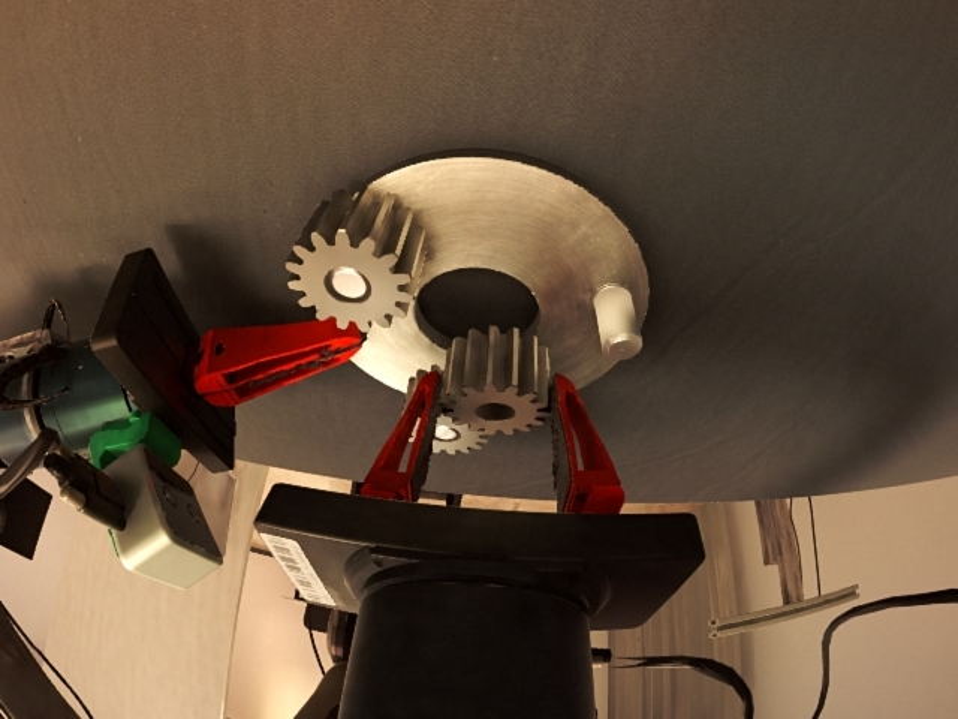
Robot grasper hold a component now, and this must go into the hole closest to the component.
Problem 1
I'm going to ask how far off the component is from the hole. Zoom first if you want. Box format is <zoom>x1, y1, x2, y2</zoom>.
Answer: <zoom>330, 220, 610, 500</zoom>
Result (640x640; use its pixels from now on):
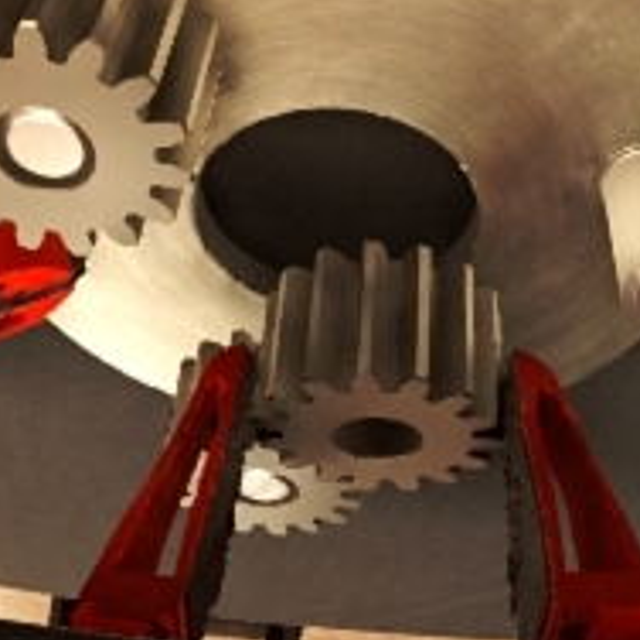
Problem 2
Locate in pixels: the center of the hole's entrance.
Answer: x=335, y=221
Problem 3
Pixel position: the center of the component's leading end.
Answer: x=384, y=313
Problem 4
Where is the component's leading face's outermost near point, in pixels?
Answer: x=391, y=239
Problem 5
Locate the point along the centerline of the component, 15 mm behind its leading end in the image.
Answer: x=380, y=385
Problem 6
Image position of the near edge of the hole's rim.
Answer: x=339, y=109
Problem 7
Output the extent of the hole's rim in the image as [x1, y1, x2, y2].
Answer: [193, 110, 480, 312]
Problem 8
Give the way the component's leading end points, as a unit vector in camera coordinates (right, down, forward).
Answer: [0.07, -0.82, 0.56]
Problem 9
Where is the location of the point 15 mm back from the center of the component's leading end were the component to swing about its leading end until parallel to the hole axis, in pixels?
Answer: x=381, y=381
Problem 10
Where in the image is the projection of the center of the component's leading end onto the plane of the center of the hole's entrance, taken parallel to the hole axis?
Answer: x=385, y=277
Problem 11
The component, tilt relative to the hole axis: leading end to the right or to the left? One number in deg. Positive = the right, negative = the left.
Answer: 0
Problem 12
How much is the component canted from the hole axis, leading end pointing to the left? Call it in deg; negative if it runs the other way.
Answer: 0
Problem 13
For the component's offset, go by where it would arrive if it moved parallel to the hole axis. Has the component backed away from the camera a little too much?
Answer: Yes
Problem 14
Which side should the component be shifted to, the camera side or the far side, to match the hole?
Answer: The camera side, 14.1 mm.
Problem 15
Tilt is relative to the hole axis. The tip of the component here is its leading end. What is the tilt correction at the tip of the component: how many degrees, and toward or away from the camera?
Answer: 4° away from the camera
